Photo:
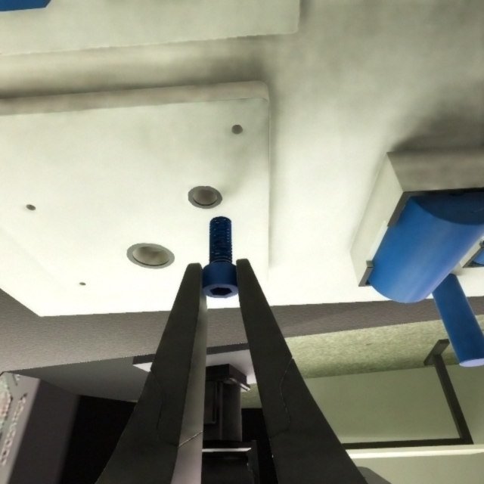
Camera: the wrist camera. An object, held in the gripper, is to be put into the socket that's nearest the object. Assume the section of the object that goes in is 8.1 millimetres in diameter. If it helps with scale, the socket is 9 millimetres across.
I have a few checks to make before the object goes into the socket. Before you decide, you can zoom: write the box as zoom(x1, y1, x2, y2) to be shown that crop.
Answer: zoom(130, 190, 290, 350)
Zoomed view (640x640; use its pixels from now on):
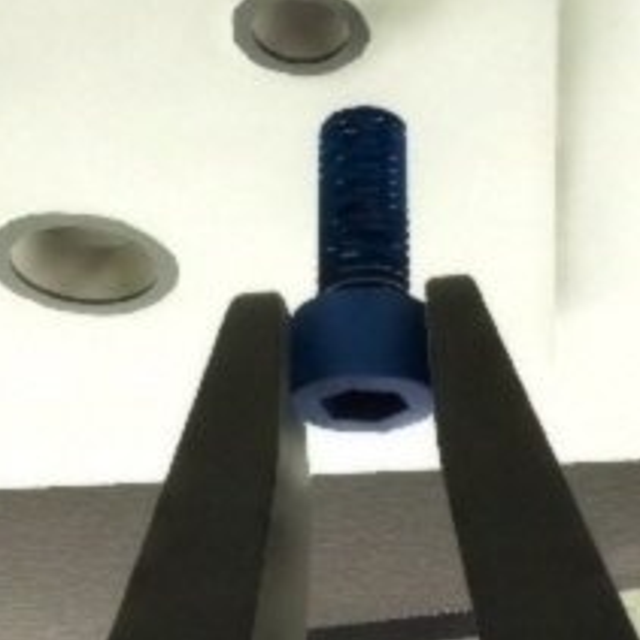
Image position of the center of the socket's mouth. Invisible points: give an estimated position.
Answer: [300, 32]
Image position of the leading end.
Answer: [362, 127]
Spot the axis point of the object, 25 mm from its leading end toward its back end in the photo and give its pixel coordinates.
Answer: [364, 373]
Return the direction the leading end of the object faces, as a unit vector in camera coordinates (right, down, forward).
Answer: [-0.04, -0.85, 0.52]
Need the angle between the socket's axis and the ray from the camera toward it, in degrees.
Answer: 47°
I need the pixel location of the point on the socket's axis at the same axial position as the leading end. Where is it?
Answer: [295, 102]
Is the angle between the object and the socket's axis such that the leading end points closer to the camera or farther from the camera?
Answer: closer
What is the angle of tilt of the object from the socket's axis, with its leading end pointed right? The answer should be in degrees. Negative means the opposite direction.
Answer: -1
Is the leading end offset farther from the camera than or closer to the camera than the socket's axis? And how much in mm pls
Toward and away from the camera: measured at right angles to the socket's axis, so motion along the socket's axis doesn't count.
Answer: farther, 3.3 mm
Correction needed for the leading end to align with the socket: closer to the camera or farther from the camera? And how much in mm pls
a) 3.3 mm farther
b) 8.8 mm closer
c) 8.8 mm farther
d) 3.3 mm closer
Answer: d
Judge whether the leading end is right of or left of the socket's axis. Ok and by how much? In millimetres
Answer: right, 6.2 mm
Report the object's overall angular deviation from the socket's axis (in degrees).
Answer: 4°
